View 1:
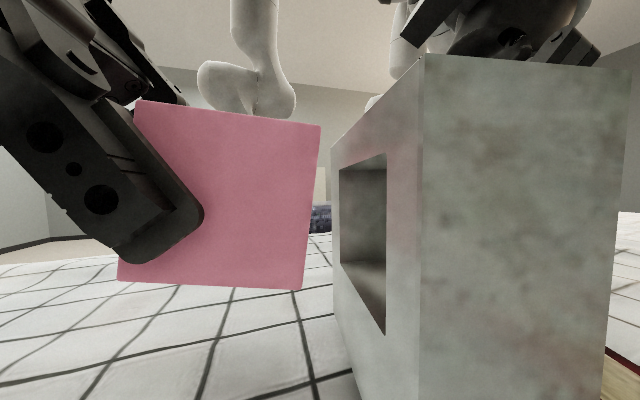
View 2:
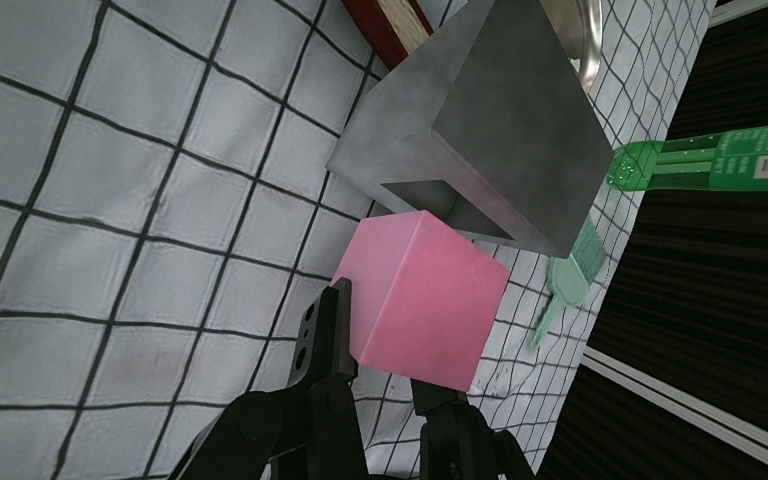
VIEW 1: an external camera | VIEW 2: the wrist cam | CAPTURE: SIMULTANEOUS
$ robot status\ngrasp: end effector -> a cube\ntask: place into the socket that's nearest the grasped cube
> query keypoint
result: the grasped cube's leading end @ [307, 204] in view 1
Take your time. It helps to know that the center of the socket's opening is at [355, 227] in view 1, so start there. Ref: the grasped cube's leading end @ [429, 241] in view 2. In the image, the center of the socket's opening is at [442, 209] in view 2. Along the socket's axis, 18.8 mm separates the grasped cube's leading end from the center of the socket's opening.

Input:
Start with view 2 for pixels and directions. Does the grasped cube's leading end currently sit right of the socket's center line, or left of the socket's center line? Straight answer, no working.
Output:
Right

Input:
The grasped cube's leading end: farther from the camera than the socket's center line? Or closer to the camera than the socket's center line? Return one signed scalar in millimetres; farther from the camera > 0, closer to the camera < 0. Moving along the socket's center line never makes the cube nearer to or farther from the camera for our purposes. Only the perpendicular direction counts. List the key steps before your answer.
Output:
View 2: leading end at [429, 241], socket at [442, 209]
View 1: leading end at [307, 204], socket at [355, 227]
Let g be the gap along the axis, d the offset away from view 2's camera, and s the offset to the right in view 2
s ≈ 1.2 mm
In view 2 it looks 15.0 mm out along the axis: 0.96 g + 0.27 d = 15.0
In view 1 it looks -11.0 mm across the axis (down is positive): 0.9 d - 0.43 s = -11.0
Solving: g = 18.9 mm, d = -11.6 mm
Answer: -11.6

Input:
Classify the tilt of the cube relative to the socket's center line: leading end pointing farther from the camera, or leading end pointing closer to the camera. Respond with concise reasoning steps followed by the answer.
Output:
If it were straight, the cube would be seen about 82° from end-on
It's seen about 74° from end-on
Its tail end leans 82 - 74 = 8° closer to the camera, so its leading end points farther from the camera
Answer: Farther

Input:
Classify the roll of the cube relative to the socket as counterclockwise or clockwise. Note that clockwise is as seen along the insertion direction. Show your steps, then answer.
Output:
Across its leading end, its midline runs from [386, 213] to [464, 263]
Matched to the socket, that would run from [388, 213] to [462, 263]
So it's rolled about 2° counterclockwise
Answer: Counterclockwise

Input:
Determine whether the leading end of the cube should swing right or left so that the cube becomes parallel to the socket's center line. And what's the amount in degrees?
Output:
4 degrees right
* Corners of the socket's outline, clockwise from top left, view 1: [338, 169], [386, 151], [386, 338], [340, 263]
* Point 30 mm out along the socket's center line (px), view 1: [281, 232]
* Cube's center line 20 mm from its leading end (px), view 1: [260, 198]
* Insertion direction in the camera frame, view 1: [0.99, -0.03, 0.14]
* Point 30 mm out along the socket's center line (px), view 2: [415, 262]
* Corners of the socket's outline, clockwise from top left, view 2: [378, 183], [443, 179], [516, 241], [441, 226]
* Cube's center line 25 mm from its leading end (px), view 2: [408, 293]
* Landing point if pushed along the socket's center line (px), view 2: [447, 204]
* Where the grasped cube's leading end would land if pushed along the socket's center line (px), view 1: [350, 203]
